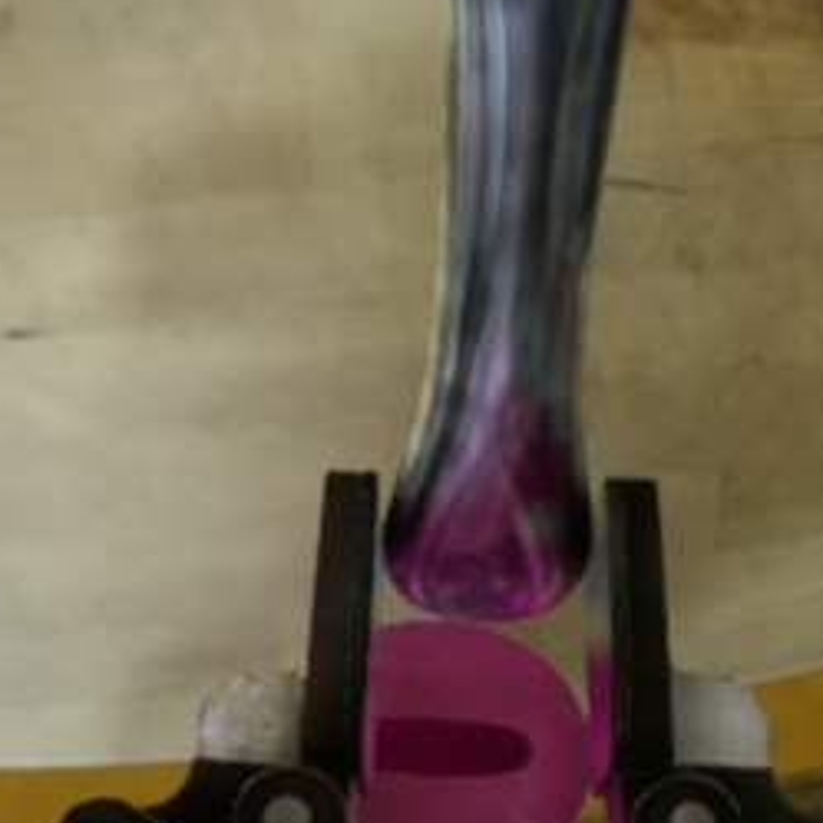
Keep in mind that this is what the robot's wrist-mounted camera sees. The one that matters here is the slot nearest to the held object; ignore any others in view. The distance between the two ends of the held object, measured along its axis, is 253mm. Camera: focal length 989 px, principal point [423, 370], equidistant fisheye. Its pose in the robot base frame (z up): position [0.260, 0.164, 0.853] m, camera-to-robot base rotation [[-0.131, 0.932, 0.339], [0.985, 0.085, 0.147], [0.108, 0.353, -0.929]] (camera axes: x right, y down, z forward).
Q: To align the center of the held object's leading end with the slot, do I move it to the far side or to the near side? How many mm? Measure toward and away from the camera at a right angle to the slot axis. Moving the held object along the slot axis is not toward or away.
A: 13.4 mm to the near side
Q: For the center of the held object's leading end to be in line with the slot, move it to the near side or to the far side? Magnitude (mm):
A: 13.4 mm to the near side
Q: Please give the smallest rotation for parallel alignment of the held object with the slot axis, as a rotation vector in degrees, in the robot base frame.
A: [2, -14, -2]
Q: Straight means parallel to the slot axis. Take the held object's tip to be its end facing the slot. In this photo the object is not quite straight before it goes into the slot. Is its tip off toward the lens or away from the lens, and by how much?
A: Away from the lens, 14°
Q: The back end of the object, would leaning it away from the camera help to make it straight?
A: Yes
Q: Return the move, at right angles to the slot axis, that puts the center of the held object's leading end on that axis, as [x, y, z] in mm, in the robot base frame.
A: [5.5, -7.3, 11.4]
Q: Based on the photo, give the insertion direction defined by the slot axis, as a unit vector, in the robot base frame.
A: [0.92, 0.16, -0.35]
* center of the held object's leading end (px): [479, 609]
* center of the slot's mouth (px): [434, 747]
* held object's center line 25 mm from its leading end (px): [487, 544]
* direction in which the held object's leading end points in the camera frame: [0.01, 0.56, 0.83]
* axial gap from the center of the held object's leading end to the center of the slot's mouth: 21.4 mm
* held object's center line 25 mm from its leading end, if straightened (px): [487, 504]
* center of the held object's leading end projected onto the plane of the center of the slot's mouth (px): [472, 680]
